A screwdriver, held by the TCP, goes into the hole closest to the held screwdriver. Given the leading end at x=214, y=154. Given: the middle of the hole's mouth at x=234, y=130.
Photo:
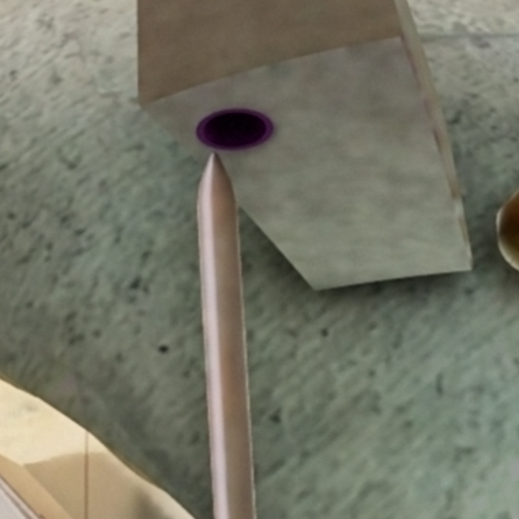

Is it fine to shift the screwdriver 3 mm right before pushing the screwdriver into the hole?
Not yet. Swing the screwdriver's tail end 4° towards the camera, pivoting on its leading end. Then make that move, and guide it straight in.
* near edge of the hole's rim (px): x=233, y=112
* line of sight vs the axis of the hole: 52°
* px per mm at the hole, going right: 7.4
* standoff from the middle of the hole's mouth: 4 mm
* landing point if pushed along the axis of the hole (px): x=212, y=133
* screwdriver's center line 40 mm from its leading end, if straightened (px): x=233, y=417
